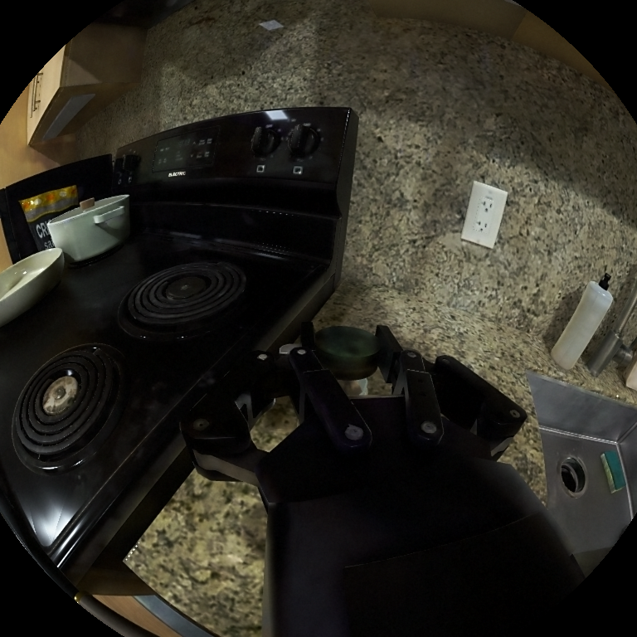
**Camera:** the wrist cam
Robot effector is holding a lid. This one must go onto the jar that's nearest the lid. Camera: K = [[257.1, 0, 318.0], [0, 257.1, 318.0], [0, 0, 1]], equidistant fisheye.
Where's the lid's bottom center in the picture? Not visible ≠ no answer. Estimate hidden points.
[344, 361]
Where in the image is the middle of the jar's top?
[340, 379]
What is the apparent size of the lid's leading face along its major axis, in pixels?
68
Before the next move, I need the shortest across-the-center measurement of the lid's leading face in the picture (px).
34
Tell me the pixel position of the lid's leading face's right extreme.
[378, 366]
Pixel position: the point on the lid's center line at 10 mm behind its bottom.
[345, 347]
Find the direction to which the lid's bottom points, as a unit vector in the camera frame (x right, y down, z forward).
[-0.07, 0.94, 0.35]
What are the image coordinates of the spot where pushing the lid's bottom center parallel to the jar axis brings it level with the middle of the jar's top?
[340, 379]
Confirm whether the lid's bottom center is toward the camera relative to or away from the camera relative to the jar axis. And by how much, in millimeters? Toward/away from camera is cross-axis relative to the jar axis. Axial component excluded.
0.2 mm away
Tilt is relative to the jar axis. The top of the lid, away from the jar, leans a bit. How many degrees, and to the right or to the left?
3° to the left
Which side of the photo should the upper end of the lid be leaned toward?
The right.
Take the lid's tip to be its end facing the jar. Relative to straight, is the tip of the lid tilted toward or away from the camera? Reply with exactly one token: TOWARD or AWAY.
TOWARD
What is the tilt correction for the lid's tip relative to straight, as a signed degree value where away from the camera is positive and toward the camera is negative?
+15°
